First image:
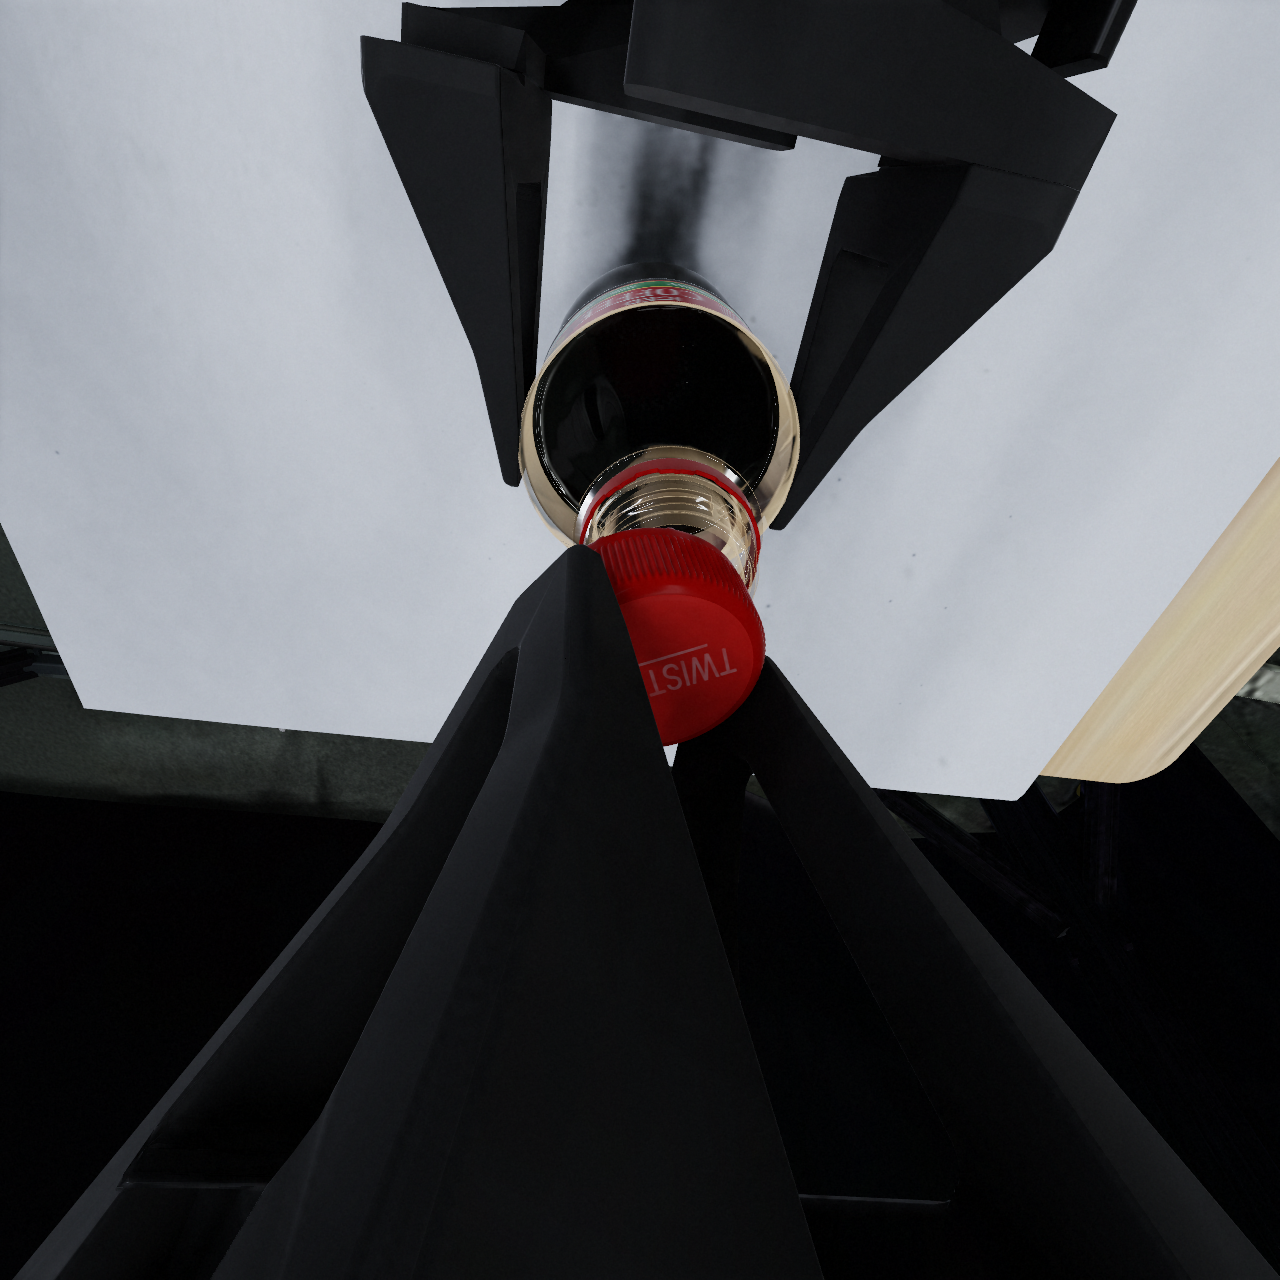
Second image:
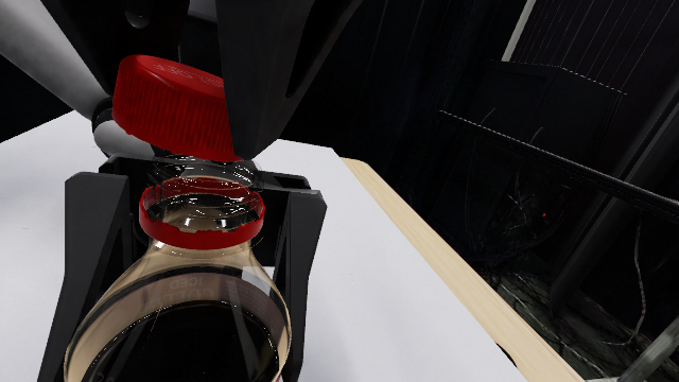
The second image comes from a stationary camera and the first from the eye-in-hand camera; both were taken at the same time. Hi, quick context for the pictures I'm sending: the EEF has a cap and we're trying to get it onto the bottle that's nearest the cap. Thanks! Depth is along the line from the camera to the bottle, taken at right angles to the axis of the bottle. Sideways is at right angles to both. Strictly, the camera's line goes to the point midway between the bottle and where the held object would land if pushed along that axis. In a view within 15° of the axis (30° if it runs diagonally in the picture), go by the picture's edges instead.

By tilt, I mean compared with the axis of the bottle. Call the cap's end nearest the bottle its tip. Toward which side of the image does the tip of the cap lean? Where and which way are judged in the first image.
Left
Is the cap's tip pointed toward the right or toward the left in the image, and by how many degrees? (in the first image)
Toward the left, 8.3°
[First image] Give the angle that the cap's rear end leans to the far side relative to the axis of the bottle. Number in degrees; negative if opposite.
+3.0
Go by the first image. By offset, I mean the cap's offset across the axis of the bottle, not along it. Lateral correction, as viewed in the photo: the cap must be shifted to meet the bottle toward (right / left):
Right
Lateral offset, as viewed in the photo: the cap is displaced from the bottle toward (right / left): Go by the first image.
Left
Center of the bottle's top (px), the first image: (673, 591)
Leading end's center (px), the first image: (642, 619)
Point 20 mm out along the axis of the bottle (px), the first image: (681, 675)
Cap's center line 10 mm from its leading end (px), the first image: (654, 663)
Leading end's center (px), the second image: (191, 133)
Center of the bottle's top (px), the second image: (211, 162)
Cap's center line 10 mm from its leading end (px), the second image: (202, 91)
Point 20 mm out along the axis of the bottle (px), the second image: (219, 79)
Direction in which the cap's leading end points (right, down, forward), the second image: [-0.40, 0.85, 0.33]
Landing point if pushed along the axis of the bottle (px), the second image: (190, 160)
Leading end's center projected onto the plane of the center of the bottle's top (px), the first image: (641, 593)
